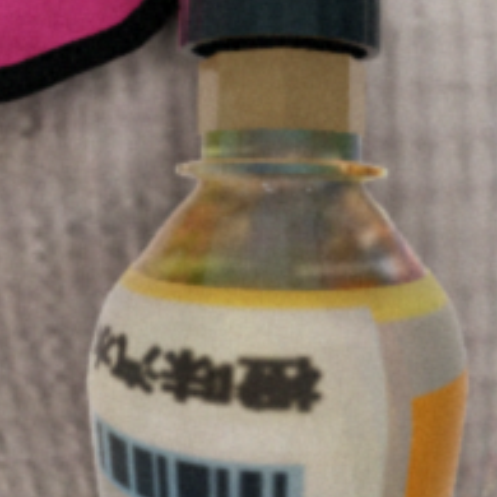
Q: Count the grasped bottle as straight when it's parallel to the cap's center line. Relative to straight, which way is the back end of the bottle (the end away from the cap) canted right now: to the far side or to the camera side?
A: Camera side
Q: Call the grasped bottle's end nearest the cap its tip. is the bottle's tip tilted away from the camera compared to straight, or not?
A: yes
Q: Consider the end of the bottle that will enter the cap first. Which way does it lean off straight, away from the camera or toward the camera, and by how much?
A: Away from the camera, 2.2°
